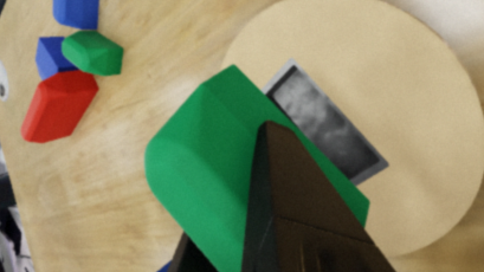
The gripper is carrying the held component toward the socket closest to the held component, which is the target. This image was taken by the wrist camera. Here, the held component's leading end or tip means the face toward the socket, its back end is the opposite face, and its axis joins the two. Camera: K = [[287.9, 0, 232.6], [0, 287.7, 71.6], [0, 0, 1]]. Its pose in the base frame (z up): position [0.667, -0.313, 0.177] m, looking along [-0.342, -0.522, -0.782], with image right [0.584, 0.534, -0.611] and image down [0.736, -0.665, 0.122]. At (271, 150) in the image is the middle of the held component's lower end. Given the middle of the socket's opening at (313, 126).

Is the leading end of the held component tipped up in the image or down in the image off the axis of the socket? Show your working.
Leading end at (271, 150)
30 mm back along its center line: (228, 208)
If it were straight, that would be at (219, 185)
The difference has a component of 21.4 px down in the image
At about 3.19 px/mm, that's 21.4 / 3.19 = 6.7 mm
Its back end leans asin(6.7 / 30) = 13° that way, so its leading end points up in the image
Answer: Up
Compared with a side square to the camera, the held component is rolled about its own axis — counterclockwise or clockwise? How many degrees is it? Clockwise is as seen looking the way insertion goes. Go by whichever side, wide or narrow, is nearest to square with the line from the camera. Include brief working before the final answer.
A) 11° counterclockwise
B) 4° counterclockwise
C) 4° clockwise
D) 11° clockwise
Across its leading end, its midline runs from (212, 88) to (336, 218)
Square to the camera, that would run from (206, 98) to (348, 211)
So it's rolled about 11° clockwise
Answer: D
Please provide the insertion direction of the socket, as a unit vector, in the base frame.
[0.00, 0.00, -1.00]
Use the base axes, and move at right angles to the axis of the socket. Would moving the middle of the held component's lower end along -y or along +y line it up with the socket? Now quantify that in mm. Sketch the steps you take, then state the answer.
Move right ≈ -9.4 mm, along [0.74, 0.67, 0.00]
Move down in the image ≈ 10.4 mm, along [0.67, -0.74, 0.00]
y: -9.4 × 0.67 + 10.4 × -0.74 = -14.0 mm
Answer: 14.0 mm -y
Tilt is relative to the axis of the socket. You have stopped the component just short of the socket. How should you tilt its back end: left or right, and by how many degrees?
Left, 5°
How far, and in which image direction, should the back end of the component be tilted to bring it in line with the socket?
5° to the left
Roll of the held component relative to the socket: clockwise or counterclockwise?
Clockwise
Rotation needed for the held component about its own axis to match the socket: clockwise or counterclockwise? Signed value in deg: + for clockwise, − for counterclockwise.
-2
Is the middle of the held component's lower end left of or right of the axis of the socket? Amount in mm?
9.4 mm right
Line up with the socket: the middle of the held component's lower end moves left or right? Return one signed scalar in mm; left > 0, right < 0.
9.4
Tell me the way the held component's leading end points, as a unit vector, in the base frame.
[-0.22, 0.10, -0.97]
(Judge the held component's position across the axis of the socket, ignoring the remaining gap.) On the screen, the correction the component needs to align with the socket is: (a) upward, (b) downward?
(b) downward
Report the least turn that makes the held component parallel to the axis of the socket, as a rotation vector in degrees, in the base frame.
[-6, -13, 0]
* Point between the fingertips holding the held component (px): (246, 154)
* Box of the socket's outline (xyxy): [259, 64, 380, 190]
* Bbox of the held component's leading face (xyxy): [195, 62, 372, 230]
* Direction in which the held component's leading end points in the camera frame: [0.52, -0.35, 0.78]
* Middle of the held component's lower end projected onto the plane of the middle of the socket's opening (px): (330, 111)
